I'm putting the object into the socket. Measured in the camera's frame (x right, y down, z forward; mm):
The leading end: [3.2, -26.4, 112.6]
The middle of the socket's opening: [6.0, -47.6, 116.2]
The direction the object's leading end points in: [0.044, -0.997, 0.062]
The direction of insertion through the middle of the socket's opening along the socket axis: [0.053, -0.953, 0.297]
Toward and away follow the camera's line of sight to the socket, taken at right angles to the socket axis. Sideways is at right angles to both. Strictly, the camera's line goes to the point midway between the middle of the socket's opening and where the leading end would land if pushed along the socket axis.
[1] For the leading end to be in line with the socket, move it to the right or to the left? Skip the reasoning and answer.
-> right

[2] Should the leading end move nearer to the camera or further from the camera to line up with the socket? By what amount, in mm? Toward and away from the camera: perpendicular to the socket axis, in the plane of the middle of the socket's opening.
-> nearer, 2.9 mm

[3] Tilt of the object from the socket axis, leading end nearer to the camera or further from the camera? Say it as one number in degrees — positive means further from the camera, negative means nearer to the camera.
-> -14
